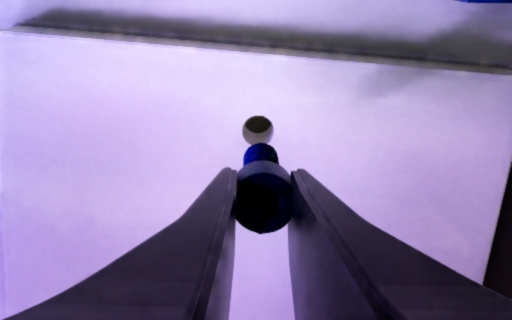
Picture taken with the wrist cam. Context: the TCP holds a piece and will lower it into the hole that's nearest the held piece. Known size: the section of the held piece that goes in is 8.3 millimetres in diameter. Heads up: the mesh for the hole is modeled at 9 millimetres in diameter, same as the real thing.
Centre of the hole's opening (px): (258,131)
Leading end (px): (260,158)
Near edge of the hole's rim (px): (257,115)
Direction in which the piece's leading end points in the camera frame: [0.00, -0.32, 0.95]
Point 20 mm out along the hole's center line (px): (259,151)
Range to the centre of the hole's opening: 16.8 cm
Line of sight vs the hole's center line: 15 deg
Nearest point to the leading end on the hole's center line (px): (260,165)
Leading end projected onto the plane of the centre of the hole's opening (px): (258,125)

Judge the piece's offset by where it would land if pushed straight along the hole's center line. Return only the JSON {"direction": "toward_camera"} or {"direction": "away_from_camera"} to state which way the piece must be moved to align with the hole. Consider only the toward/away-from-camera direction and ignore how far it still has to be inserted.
{"direction": "away_from_camera"}

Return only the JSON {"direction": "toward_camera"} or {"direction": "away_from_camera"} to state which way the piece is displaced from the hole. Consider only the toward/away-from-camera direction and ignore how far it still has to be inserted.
{"direction": "toward_camera"}
